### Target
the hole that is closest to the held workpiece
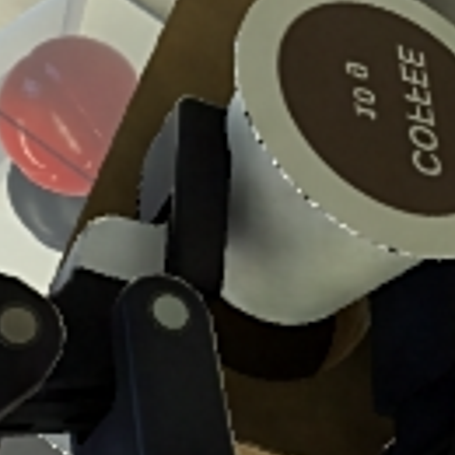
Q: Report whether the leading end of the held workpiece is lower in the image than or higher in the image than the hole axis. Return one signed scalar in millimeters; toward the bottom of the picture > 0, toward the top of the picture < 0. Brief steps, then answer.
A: Leading end at (275, 235), hole at (274, 272)
Gap along the axis ≈ 5.1 mm
Pushed straight in, it lands at (268, 244)
Its miss has a component of 27.5 px toward the top of the picture
Scale that way ≈ 4.83 px/mm
Offset = 27.5 / 4.83 = 5.7 mm
Answer: -5.7

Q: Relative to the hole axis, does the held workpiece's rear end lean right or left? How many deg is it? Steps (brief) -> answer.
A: Leading end at (275, 235)
30 mm back along its center line: (350, 152)
If it were straight, that would be at (322, 165)
The difference has a component of 30.3 px right
At about 5.98 px/mm, that's 30.3 / 5.98 = 5.1 mm
Its rear end leans asin(5.1 / 30) = 10° that way, so its leading end points left
Answer: Right, 10 degrees

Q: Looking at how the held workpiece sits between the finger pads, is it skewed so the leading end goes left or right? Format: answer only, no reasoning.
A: Right

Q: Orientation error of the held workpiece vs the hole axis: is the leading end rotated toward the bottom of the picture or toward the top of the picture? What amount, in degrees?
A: Down, 6 degrees
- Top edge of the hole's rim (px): (272, 173)
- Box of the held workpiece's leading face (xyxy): [183, 152, 359, 325]
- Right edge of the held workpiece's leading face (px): (359, 248)
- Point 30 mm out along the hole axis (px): (321, 212)
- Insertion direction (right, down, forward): [-0.19, 0.40, 0.90]
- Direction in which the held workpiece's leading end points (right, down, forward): [-0.35, 0.48, 0.81]
